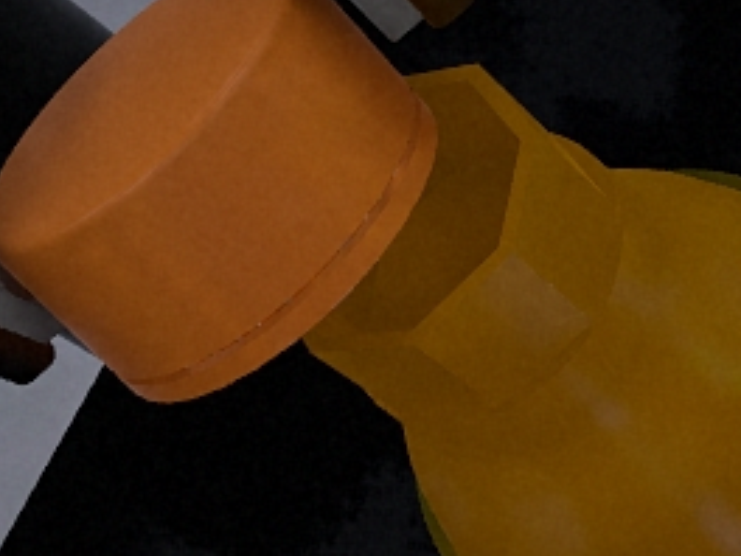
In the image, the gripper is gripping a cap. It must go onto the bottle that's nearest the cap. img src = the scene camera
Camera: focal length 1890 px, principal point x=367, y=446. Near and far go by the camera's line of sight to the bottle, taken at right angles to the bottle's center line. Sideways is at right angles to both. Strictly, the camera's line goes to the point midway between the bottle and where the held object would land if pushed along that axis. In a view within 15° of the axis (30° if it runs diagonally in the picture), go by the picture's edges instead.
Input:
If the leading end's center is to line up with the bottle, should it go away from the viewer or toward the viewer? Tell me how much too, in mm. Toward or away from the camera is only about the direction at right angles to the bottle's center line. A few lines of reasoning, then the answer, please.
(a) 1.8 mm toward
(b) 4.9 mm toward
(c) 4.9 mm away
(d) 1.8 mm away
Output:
Leading end at x=280, y=249, bottle at x=394, y=208
Gap along the axis ≈ 5.5 mm
Pushed straight on, it lands at x=321, y=279
Its miss has a component of 15.6 px away from the viewer
Scale that way ≈ 8.44 px/mm
Offset = 15.6 / 8.44 = 1.8 mm
=> a

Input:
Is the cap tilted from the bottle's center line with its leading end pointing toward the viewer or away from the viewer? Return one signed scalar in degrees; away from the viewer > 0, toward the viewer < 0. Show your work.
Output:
If it were straight, the cap would be seen about 48° from end-on
It's seen about 68° from end-on
Its tail end leans 68 - 48 = 20° away from the viewer, so its leading end points toward the viewer
=> -20

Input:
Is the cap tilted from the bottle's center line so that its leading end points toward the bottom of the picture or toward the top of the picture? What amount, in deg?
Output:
Down, 9 deg
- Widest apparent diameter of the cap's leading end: 407 px
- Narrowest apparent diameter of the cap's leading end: 155 px
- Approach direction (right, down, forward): [0.57, 0.37, 0.73]
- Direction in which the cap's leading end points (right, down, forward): [0.62, 0.62, 0.48]
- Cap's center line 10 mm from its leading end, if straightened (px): x=199, y=191
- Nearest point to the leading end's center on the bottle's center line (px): x=354, y=176
